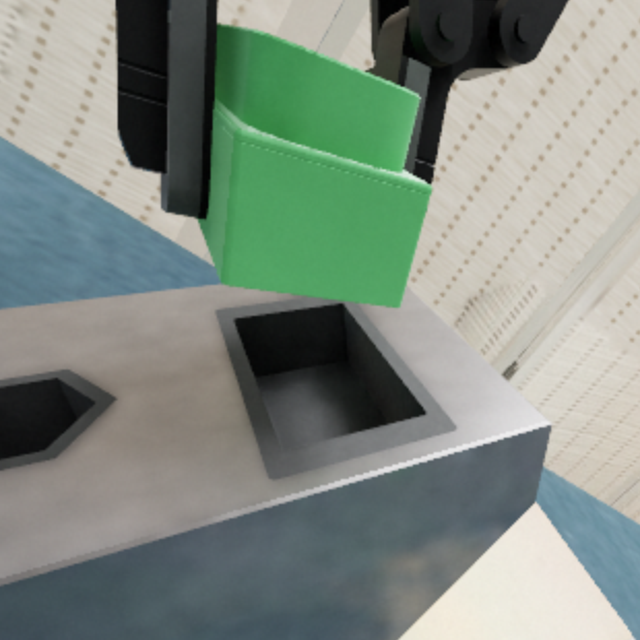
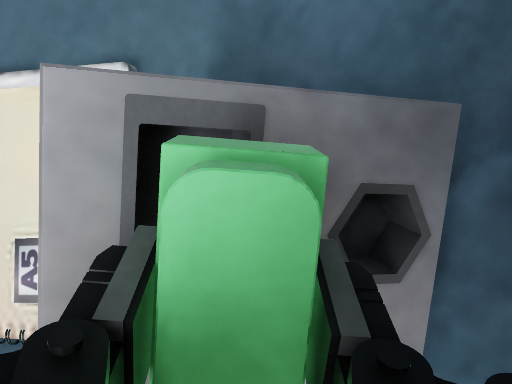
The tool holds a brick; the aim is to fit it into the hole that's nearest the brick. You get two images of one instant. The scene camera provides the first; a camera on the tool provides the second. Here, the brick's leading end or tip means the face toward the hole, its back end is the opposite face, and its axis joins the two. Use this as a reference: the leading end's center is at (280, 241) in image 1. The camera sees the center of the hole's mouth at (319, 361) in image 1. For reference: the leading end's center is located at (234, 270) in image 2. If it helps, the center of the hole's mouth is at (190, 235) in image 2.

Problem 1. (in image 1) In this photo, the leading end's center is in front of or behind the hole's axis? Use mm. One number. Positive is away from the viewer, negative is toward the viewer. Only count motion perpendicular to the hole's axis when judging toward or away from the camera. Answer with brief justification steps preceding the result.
Image 1: leading end at (280, 241), hole at (319, 361)
Image 2: leading end at (234, 270), hole at (190, 235)
Let g be the gap along the axis, d the offset away from image 1's camera, and s the offset to the right in image 1
s ≈ -5.1 mm
In image 1 it looks 26.7 mm out along the axis: 0.86 g + 0.5 d + 0.01 s = 26.7
In image 2 it looks 4.3 mm across the axis (right is positive): -0.72 d - 0.7 s = 4.3
Solving: g = 31.7 mm, d = -1.0 mm
So: -1.0

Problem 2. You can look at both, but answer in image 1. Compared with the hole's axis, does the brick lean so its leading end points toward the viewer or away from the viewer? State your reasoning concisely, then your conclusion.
If it were straight, the brick would be seen about 72° from end-on
It's seen about 75° from end-on
Its back end leans 75 - 72 = 3° away from the viewer, so its leading end points toward the viewer
So: Toward

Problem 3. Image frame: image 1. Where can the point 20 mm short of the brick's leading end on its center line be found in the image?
(294, 142)

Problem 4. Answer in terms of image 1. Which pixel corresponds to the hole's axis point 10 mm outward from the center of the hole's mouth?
(314, 326)

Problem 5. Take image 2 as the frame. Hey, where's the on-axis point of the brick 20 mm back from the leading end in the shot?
(233, 302)

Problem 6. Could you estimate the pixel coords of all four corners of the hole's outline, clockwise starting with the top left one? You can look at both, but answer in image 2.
(138, 123), (251, 130), (234, 332), (129, 339)

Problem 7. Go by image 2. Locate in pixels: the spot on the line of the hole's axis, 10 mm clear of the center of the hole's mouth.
(196, 245)

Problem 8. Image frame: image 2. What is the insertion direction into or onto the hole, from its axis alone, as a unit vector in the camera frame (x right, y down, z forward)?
[-0.30, -0.19, 0.93]

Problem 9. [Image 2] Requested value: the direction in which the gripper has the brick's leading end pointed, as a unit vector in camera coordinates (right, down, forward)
[-0.03, -0.18, 0.98]

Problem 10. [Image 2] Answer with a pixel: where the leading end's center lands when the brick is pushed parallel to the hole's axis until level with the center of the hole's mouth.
(207, 235)

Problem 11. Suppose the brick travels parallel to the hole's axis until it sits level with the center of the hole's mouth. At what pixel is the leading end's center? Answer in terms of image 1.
(299, 364)
